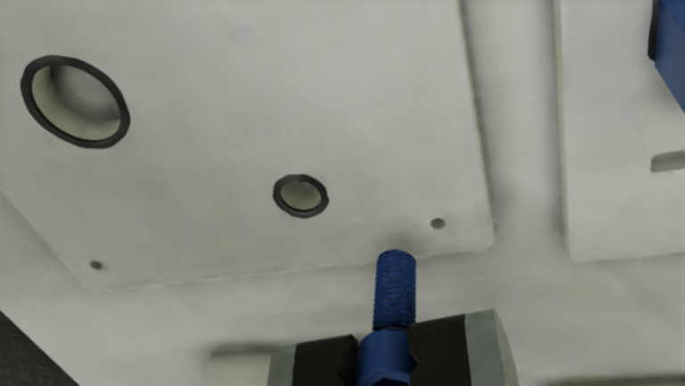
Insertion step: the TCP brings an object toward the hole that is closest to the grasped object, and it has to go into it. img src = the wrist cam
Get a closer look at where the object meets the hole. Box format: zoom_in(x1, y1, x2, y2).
zoom_in(220, 46, 560, 386)
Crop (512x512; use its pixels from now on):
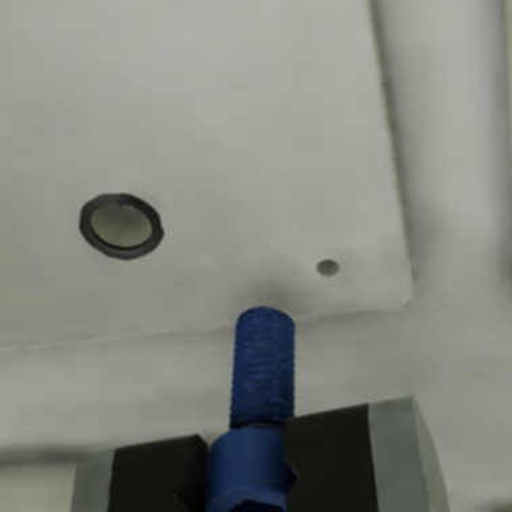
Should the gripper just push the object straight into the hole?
No. Swing the object's back end 4 degrees nearer to the camera, pivoting on its leading end. Move the object 22.3 mm to the left and 3.5 mm nearer to the camera. Then push it straight in.
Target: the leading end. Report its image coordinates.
x=265, y=323
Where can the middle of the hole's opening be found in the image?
x=120, y=227
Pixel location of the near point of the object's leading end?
x=270, y=305
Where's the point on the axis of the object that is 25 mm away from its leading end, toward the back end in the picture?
x=259, y=491
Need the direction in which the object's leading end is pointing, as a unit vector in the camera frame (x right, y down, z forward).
[0.10, -0.70, 0.70]
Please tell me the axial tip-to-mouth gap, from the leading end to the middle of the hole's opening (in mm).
11.2 mm
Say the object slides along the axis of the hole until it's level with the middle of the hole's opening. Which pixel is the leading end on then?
x=268, y=267
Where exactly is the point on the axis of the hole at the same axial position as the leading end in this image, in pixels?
x=107, y=282
